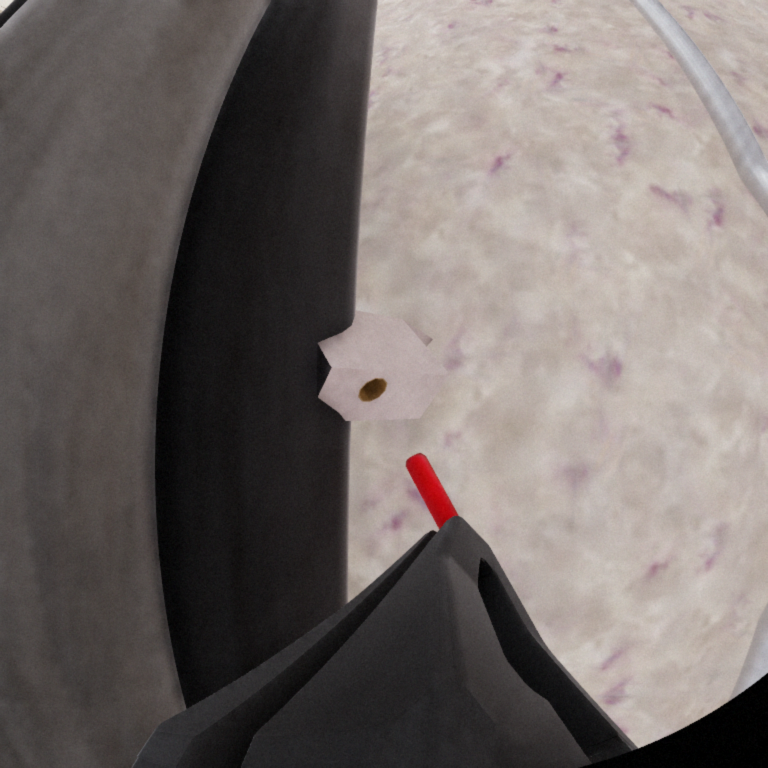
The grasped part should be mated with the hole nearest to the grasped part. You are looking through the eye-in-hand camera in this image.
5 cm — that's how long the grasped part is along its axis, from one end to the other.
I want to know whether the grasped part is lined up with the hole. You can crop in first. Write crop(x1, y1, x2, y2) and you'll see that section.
crop(270, 350, 490, 570)
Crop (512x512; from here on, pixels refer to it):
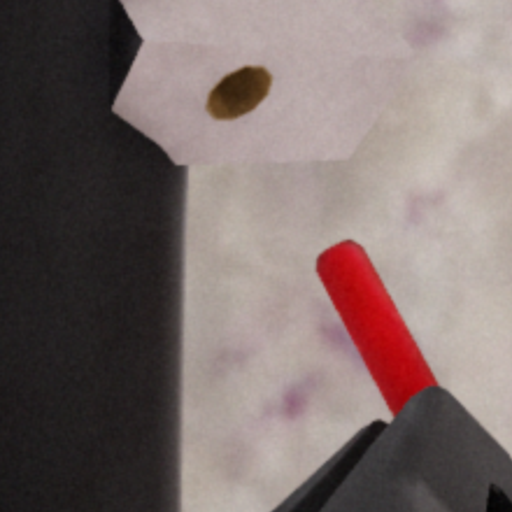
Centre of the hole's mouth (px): (239, 93)
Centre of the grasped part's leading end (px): (332, 245)
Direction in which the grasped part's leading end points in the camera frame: [-0.44, -0.80, 0.41]
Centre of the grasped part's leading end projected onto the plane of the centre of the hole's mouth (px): (243, 106)
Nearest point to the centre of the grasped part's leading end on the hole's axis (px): (330, 234)
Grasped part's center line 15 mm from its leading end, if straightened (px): (399, 348)
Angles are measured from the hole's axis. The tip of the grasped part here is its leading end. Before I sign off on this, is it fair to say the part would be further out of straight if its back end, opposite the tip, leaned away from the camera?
Yes
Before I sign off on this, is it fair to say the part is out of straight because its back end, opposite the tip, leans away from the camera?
Yes
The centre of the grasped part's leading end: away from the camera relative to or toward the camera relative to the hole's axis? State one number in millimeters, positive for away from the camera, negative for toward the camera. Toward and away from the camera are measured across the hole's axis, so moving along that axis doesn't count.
2.9
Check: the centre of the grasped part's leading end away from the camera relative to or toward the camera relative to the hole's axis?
Away
